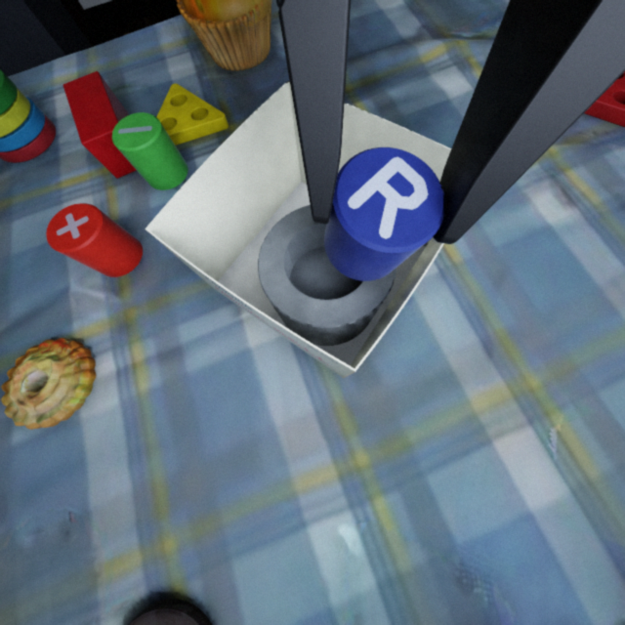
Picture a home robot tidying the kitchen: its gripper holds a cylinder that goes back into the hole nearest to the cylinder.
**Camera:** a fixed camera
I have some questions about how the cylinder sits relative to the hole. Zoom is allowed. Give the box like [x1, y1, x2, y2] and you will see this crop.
[240, 110, 490, 360]
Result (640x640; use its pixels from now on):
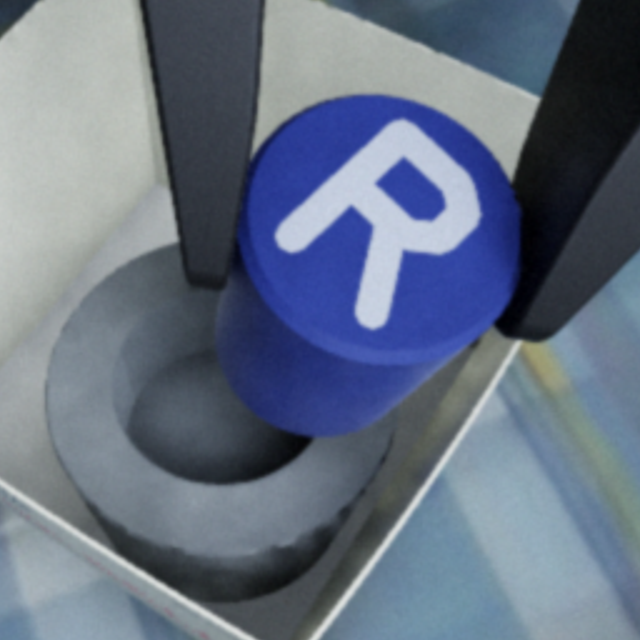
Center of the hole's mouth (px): (219, 382)
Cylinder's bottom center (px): (314, 341)
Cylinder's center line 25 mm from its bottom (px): (373, 240)
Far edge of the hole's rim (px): (233, 288)
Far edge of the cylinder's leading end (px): (327, 247)
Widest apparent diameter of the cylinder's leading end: 203 px
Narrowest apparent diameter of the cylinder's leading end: 187 px
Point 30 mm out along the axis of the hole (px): (218, 240)
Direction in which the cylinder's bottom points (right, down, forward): [-0.04, 0.13, 0.99]
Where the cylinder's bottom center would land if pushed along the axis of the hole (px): (309, 361)
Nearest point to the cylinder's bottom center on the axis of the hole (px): (219, 362)
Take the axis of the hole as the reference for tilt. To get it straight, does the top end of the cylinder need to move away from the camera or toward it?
Away
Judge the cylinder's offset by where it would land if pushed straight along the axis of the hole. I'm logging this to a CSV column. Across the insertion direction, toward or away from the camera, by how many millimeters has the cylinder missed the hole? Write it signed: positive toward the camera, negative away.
-5
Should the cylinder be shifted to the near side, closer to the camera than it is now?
Yes
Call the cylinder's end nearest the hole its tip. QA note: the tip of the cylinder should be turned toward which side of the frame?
Right
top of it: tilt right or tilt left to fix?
left
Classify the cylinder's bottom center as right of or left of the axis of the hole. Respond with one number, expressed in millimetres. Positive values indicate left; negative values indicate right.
-13
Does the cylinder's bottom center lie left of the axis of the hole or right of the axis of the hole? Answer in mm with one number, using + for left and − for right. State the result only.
-13
